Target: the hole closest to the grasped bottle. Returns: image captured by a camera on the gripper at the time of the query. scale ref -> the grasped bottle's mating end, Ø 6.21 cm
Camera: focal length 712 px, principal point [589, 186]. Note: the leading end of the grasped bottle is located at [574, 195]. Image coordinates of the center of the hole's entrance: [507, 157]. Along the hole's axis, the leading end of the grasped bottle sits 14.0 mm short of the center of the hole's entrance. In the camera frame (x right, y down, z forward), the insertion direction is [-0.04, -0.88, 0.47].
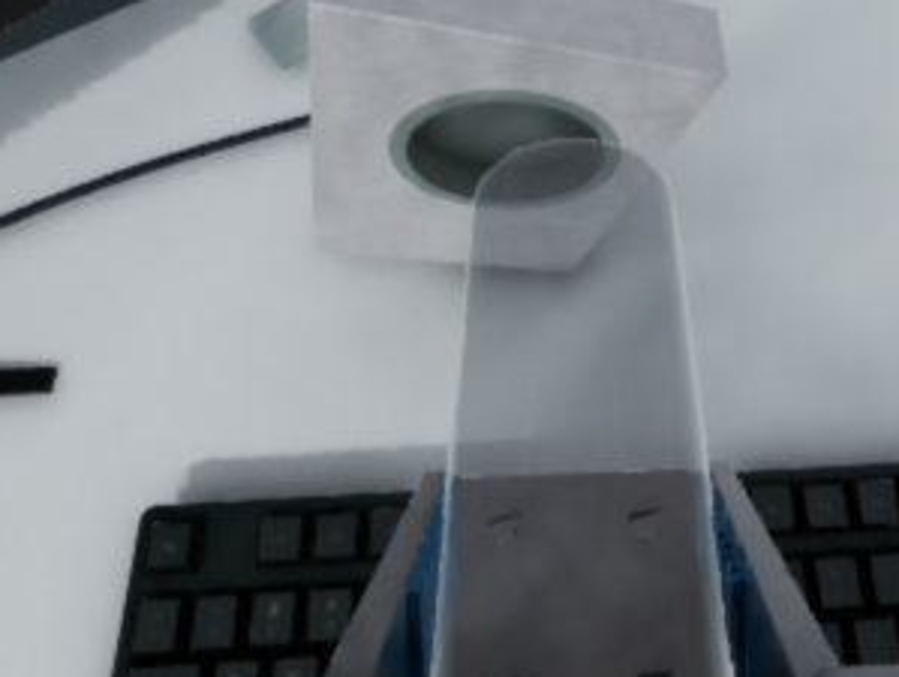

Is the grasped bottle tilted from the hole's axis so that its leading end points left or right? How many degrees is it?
right, 1°
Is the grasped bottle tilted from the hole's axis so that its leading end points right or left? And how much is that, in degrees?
right, 1°
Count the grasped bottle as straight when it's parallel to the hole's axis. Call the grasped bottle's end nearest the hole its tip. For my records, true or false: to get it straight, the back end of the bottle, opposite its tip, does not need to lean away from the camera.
False
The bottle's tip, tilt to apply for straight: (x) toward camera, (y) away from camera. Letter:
x
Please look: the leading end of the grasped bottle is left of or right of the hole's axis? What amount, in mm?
right, 21 mm
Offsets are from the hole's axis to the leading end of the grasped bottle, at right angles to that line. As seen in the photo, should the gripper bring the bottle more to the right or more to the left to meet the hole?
It should bring it more to the left.
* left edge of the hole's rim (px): [406, 158]
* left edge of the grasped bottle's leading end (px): [482, 194]
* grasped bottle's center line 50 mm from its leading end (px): [576, 342]
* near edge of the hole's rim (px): [502, 100]
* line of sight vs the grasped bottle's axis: 53°
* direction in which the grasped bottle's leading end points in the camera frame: [-0.02, -0.80, 0.61]
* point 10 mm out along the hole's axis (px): [506, 185]
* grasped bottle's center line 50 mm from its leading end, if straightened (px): [579, 352]
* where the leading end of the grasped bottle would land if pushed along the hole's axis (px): [573, 157]
